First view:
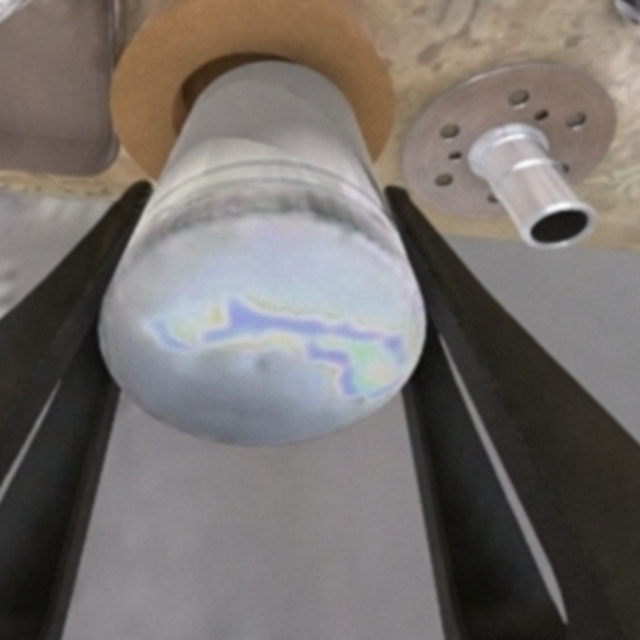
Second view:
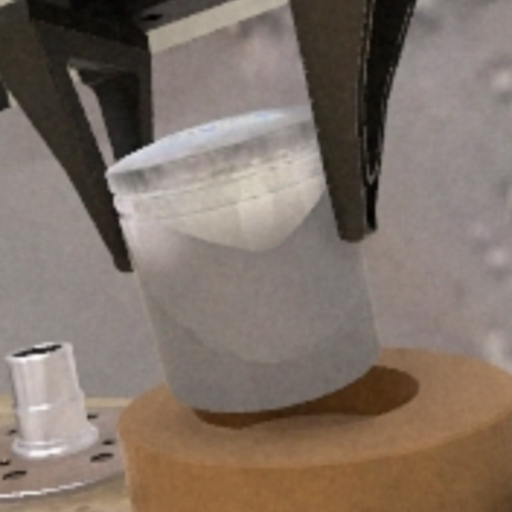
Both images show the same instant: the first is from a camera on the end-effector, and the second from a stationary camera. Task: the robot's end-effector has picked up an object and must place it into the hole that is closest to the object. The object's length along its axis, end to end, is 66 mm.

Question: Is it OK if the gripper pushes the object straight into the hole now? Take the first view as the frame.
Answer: Not yet. Swing the object's tail end 10.4 degrees away from the camera, pivoting on its leading end. Shift the object 7 mm left and 1 mm away from the camera. Then push it straight in.

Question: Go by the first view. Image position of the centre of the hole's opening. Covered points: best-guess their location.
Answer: (253, 123)

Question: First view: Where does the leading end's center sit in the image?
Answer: (272, 142)

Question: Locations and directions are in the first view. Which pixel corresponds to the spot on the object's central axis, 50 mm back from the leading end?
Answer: (269, 285)

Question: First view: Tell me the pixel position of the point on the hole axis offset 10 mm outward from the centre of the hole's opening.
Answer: (252, 144)

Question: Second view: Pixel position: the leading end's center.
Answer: (269, 360)

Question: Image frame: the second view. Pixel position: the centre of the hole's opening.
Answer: (300, 393)

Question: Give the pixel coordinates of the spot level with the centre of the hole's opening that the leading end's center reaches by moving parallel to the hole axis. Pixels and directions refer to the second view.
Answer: (275, 394)

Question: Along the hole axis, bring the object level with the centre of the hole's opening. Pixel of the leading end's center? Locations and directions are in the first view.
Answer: (272, 122)
